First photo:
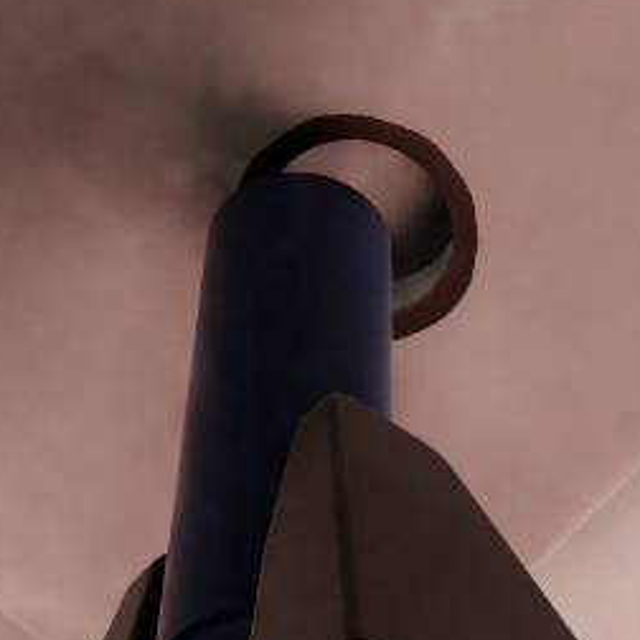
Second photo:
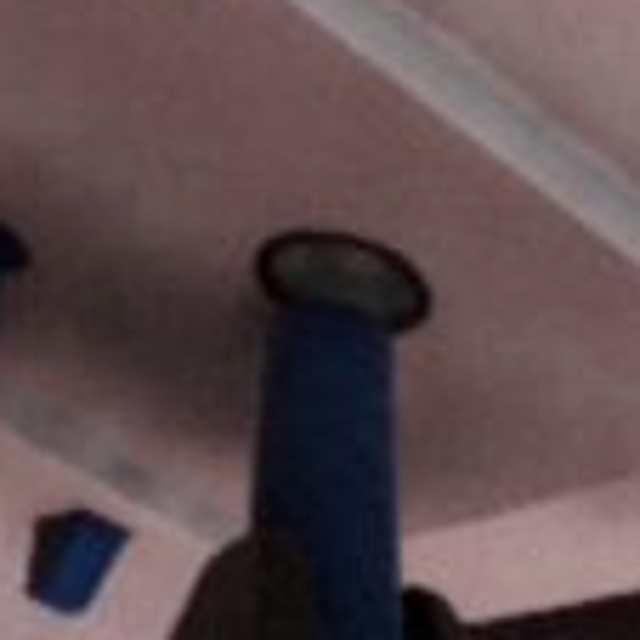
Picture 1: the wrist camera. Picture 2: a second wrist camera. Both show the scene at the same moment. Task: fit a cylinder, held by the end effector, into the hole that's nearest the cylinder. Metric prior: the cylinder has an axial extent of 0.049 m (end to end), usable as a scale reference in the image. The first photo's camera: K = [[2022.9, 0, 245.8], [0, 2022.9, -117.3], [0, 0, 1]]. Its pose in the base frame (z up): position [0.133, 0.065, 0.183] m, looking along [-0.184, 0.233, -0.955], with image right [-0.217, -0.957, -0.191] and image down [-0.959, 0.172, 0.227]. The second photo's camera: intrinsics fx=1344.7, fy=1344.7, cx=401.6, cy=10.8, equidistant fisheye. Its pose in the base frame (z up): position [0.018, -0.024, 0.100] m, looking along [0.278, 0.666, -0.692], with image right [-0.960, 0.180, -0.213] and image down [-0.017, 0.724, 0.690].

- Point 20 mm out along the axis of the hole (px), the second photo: (298,431)
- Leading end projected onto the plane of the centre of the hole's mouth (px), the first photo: (308,221)
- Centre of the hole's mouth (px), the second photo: (342,285)
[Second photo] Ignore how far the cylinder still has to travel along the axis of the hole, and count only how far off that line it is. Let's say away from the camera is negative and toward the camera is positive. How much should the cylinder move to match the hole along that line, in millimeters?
+4.4 mm
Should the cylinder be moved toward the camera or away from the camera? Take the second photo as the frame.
toward the camera
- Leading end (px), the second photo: (326,340)
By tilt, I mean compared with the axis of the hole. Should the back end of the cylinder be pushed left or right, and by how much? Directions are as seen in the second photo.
Left, 12°
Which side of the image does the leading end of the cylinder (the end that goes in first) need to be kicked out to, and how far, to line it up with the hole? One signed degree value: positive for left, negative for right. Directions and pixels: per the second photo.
-12°
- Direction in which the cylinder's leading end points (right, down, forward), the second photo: [-0.03, -0.62, 0.79]
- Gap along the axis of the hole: 5.4 mm
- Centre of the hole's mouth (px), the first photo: (357,230)
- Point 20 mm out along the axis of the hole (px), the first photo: (322,328)
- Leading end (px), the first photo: (298,245)
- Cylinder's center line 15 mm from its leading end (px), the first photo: (292,358)
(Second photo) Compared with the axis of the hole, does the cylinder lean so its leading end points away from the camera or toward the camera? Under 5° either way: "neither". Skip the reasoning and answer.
Away
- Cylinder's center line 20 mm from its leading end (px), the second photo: (324,483)
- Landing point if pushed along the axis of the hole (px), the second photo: (337,304)
